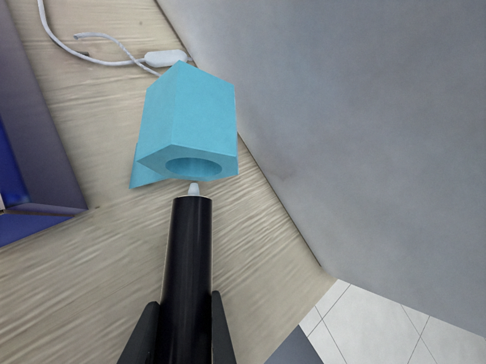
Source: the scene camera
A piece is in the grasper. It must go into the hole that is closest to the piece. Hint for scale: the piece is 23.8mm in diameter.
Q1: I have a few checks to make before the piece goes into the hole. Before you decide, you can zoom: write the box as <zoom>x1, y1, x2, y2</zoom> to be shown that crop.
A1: <zoom>60, 80, 330, 350</zoom>
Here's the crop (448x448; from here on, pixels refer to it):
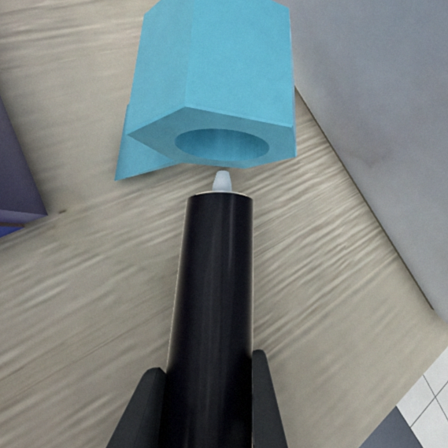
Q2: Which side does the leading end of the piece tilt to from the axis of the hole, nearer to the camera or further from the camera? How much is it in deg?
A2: Further, 8°
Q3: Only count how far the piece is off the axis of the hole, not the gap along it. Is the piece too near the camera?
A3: No
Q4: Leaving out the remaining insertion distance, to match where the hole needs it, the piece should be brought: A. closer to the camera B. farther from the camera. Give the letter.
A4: A
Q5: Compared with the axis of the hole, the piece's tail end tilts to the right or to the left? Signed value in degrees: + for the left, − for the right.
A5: 1
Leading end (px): (223, 172)
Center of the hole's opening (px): (224, 147)
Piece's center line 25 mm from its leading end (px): (219, 237)
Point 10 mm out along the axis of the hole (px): (223, 177)
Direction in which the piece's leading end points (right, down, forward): [-0.08, -0.92, 0.39]
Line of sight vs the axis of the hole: 70°
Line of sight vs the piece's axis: 68°
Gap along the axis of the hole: 3.2 mm
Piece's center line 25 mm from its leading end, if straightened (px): (220, 238)
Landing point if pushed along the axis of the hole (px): (223, 164)
